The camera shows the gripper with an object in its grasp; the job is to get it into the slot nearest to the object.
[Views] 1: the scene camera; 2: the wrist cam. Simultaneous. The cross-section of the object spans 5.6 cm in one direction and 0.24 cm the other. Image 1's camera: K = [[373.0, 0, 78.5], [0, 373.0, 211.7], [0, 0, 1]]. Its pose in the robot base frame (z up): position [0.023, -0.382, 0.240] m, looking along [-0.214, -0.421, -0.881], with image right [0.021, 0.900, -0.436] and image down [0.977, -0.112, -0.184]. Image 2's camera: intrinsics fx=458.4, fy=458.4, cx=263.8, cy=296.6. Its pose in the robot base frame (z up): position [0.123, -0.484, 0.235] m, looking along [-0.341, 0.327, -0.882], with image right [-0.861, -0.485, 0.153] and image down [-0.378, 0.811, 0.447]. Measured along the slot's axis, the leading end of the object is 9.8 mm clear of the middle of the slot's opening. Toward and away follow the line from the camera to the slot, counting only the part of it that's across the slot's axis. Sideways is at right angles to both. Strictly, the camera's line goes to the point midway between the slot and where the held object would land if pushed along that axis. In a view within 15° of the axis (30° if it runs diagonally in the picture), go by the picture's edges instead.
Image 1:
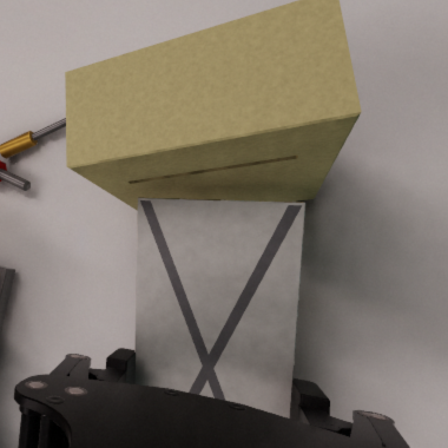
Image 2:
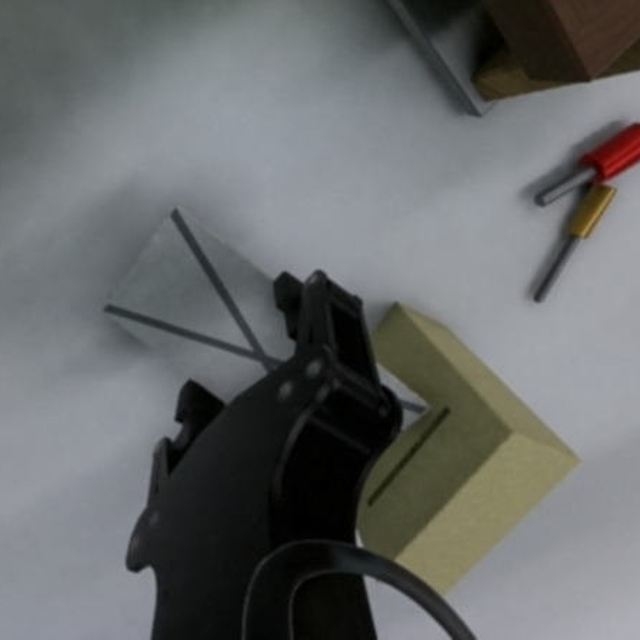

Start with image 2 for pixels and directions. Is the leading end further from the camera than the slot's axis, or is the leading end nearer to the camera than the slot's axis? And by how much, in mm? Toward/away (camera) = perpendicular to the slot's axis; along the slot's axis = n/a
4.8 mm further
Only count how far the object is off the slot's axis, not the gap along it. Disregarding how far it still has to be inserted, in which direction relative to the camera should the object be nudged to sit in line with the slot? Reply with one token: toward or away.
toward
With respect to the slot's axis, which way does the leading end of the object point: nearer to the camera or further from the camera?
nearer
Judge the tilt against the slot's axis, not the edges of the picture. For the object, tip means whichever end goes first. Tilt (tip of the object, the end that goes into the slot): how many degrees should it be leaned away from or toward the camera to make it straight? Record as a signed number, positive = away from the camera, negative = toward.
9°
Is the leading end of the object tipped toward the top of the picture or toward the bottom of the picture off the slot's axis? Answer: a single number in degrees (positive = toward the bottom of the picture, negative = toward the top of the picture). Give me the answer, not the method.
17
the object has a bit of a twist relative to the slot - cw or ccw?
cw
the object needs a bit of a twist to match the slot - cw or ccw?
ccw
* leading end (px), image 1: (215, 199)
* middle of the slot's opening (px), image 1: (205, 170)
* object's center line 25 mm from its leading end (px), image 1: (212, 267)
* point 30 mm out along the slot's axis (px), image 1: (214, 255)
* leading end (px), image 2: (381, 447)
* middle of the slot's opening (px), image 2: (406, 458)
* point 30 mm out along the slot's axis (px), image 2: (348, 439)
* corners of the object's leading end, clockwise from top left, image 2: (336, 482), (430, 404), (431, 408), (336, 486)
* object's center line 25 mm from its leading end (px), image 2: (336, 412)
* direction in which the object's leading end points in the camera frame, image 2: [0.78, 0.61, 0.12]
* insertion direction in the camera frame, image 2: [0.86, 0.38, 0.34]
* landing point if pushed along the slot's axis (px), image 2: (399, 453)
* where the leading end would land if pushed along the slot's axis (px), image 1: (212, 173)
